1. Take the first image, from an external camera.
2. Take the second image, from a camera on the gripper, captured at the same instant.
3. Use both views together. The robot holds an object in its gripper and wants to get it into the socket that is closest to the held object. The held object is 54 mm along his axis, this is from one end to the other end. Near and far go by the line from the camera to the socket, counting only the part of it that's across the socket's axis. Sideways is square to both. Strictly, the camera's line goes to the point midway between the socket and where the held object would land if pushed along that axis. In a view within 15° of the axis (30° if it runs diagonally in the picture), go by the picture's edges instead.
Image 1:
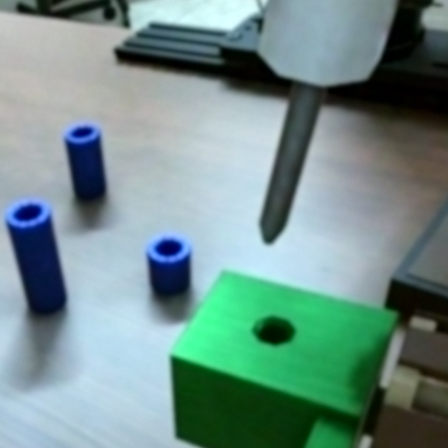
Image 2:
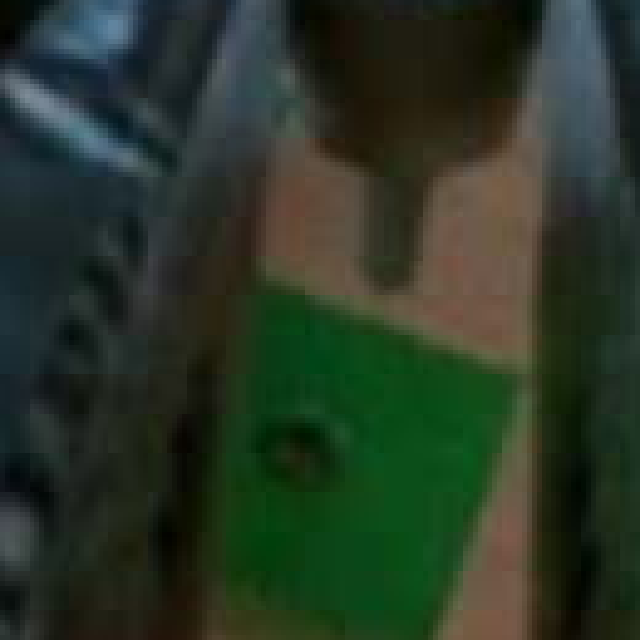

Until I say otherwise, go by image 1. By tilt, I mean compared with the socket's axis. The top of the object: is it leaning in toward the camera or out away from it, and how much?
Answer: In toward the camera, 2.4 degrees
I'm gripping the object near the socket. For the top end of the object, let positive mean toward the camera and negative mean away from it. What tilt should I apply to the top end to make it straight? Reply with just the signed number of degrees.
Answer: -2.4
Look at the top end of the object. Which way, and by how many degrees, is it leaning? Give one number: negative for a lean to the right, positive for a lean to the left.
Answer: -8.2°
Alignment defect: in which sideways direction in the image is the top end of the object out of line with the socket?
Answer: Right
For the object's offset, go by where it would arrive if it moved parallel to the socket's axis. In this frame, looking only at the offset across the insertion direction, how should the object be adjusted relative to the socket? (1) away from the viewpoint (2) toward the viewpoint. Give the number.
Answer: 1
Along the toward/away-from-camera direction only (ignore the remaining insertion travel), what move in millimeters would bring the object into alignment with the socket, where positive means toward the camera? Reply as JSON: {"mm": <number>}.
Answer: {"mm": -5.8}
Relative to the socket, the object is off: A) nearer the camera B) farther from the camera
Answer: A
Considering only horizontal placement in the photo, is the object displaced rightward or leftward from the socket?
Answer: It's displaced leftward.
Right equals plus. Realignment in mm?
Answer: 2.2 mm
